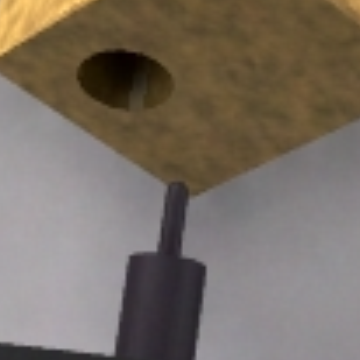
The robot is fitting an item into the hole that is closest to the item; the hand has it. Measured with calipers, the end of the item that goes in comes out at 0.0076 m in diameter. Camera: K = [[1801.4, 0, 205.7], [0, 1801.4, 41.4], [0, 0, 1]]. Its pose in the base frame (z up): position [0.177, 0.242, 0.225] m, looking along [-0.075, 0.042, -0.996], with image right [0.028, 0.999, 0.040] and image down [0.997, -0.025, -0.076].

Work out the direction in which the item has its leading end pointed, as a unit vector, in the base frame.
[-0.95, 0.16, -0.27]
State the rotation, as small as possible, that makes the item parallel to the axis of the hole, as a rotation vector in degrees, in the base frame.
[-3, -18, -1]
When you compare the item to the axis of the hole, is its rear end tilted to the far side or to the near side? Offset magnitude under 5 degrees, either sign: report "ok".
far side
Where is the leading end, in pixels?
[179, 180]
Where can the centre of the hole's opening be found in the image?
[125, 80]
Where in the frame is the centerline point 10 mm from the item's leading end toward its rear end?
[165, 281]
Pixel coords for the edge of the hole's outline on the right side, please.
[173, 88]
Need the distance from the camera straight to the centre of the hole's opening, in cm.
18.2 cm
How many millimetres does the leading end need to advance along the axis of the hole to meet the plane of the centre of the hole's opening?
11 mm
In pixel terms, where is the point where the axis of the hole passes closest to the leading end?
[109, 167]
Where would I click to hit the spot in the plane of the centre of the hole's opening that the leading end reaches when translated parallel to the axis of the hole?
[192, 94]
